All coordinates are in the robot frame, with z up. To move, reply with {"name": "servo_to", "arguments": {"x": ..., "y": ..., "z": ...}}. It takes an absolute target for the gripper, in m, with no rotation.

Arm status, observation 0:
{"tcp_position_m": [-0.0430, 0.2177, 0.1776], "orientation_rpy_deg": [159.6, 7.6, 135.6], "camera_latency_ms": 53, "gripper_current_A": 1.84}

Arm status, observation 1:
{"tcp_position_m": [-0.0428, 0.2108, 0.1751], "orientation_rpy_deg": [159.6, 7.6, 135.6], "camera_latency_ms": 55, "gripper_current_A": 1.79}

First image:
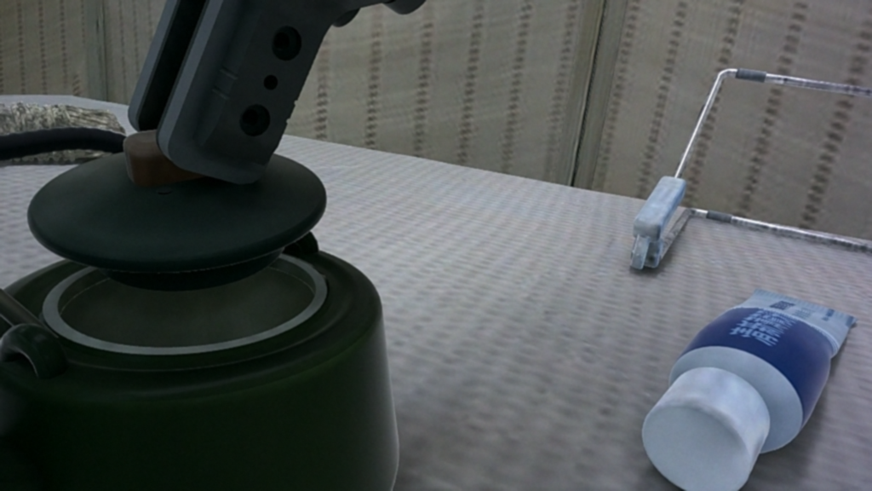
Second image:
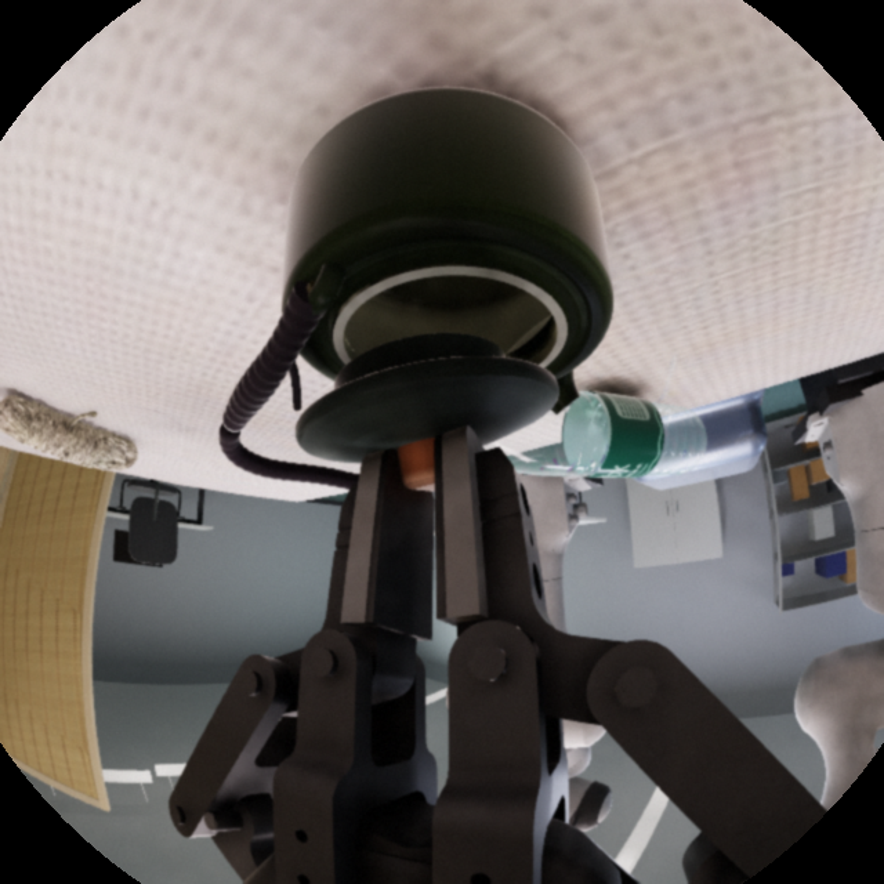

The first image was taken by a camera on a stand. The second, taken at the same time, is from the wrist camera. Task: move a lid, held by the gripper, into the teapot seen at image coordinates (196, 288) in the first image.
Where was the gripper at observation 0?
[-0.0430, 0.2177, 0.1776]
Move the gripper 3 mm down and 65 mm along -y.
{"name": "servo_to", "arguments": {"x": -0.0428, "y": 0.1458, "z": 0.1721}}
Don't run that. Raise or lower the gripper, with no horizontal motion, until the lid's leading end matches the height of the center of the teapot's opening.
{"name": "servo_to", "arguments": {"x": -0.0428, "y": 0.2108, "z": 0.1667}}
